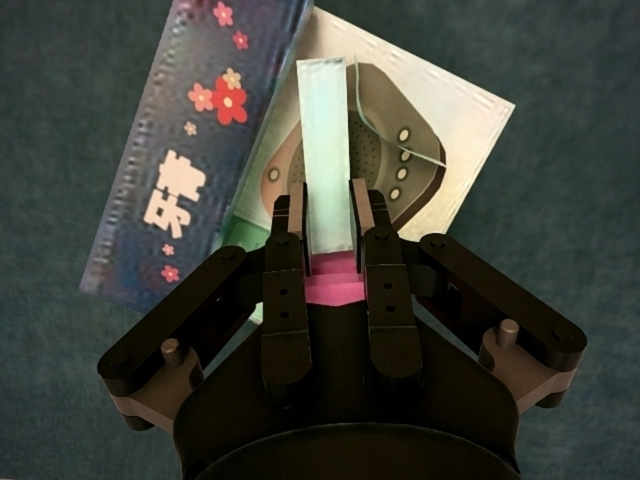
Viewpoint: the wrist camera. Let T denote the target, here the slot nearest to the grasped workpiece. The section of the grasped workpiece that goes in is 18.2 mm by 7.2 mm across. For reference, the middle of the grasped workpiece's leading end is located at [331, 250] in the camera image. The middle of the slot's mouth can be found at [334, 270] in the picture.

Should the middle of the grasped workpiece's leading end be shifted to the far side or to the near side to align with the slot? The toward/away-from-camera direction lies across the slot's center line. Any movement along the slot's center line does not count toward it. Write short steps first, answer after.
Leading end at [331, 250], slot at [334, 270]
Gap along the axis ≈ 6.9 mm
Pushed straight in, it lands at [332, 264]
Its miss has a component of 5.4 px to the far side
Scale that way ≈ 0.75 px/mm
Offset = 5.4 / 0.75 = 7.2 mm
So: Near side

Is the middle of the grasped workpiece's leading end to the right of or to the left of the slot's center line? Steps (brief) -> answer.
Leading end at [331, 250], slot at [334, 270]
Gap along the axis ≈ 6.9 mm
Pushed straight in, it lands at [332, 264]
Its miss has a component of 1.6 px left
Scale that way ≈ 2.27 px/mm
Offset = 1.6 / 2.27 = 0.7 mm
So: Left

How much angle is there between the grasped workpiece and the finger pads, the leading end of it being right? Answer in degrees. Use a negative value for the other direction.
1

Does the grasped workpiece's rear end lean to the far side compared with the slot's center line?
No

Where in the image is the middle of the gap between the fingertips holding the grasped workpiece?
[329, 208]

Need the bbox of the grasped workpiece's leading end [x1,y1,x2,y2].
[311, 245, 352, 255]

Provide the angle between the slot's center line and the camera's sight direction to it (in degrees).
70 deg

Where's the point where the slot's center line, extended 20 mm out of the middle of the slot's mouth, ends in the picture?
[332, 225]
